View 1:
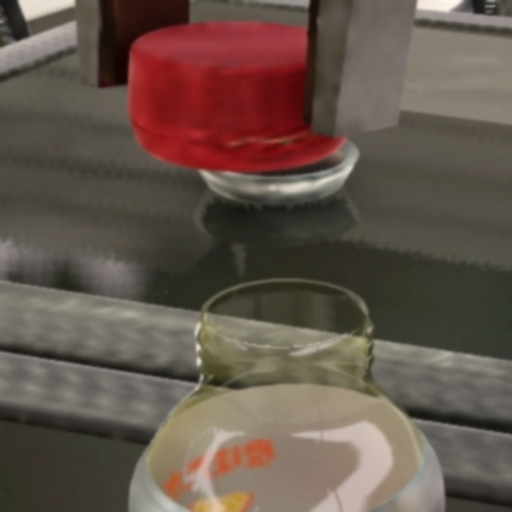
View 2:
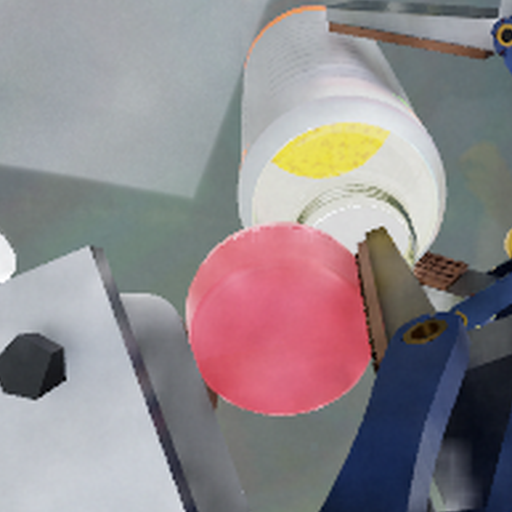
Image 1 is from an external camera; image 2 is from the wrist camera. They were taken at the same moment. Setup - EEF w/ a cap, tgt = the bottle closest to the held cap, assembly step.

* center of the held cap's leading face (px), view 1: [243, 140]
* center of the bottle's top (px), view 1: [285, 311]
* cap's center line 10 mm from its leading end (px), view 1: [241, 86]
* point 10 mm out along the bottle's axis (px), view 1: [283, 260]
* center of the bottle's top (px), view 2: [356, 259]
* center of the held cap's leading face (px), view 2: [280, 297]
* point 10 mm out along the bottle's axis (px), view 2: [361, 278]
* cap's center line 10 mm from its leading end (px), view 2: [282, 322]
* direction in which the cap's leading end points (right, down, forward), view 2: [-0.05, -0.49, 0.87]
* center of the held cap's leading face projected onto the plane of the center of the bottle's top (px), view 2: [277, 244]
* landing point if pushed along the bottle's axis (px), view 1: [248, 271]
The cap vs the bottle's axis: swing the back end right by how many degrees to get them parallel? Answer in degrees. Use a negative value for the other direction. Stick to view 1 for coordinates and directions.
0
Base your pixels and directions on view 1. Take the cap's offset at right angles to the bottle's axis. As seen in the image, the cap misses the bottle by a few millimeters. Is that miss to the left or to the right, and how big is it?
To the left, 6.3 mm
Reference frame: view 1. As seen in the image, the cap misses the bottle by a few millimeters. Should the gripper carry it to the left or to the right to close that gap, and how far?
To the right, 6.3 mm
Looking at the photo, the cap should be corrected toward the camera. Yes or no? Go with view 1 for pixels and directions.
Yes
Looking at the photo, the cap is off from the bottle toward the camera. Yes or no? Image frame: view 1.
No
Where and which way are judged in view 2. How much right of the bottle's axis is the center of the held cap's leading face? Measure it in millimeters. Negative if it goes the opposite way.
-18.6
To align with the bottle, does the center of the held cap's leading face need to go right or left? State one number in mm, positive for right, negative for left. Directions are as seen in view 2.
18.6
